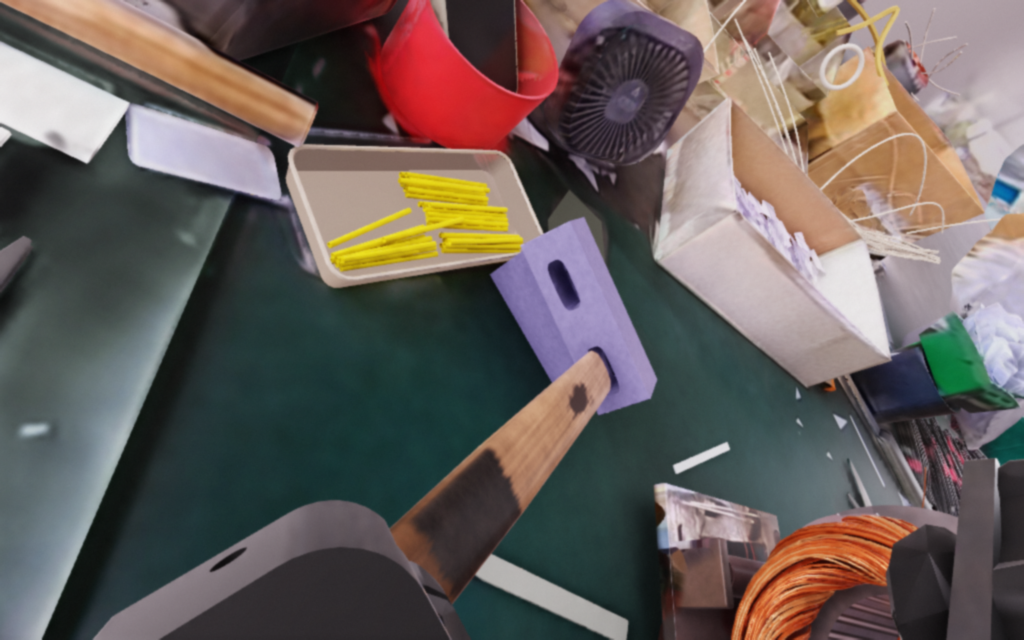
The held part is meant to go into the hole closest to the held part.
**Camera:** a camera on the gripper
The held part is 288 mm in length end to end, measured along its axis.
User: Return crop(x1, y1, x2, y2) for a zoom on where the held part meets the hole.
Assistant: crop(490, 310, 650, 470)
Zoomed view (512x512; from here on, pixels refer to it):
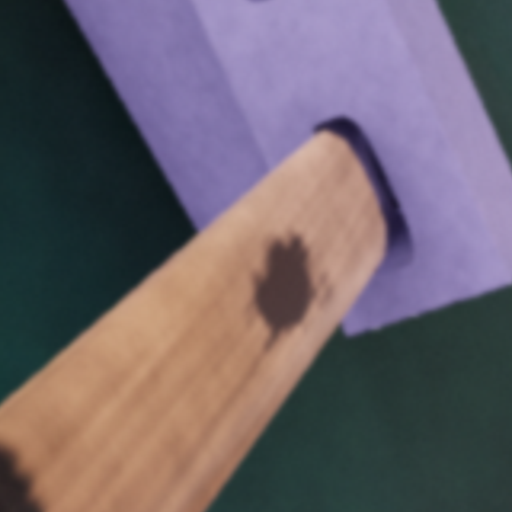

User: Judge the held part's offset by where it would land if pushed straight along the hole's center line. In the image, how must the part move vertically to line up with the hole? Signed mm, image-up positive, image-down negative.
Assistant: -6 mm

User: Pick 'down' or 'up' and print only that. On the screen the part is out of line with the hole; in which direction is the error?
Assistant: up

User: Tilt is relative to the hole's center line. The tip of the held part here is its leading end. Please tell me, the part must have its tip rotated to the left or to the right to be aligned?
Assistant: To the left.

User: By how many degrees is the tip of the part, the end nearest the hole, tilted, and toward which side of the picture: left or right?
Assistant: 8° to the right

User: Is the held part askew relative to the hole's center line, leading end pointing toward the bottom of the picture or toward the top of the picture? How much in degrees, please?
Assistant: Up, 5°

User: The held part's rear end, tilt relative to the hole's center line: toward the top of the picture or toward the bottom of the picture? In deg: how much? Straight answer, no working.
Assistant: Down, 5°
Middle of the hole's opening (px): (362, 195)
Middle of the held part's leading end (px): (364, 180)
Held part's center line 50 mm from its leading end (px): (238, 318)
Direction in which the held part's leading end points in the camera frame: [0.47, -0.30, 0.83]
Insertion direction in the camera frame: [0.35, -0.23, 0.91]
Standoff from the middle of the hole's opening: 10 mm
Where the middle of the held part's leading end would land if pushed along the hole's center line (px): (376, 161)
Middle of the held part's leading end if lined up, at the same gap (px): (349, 215)
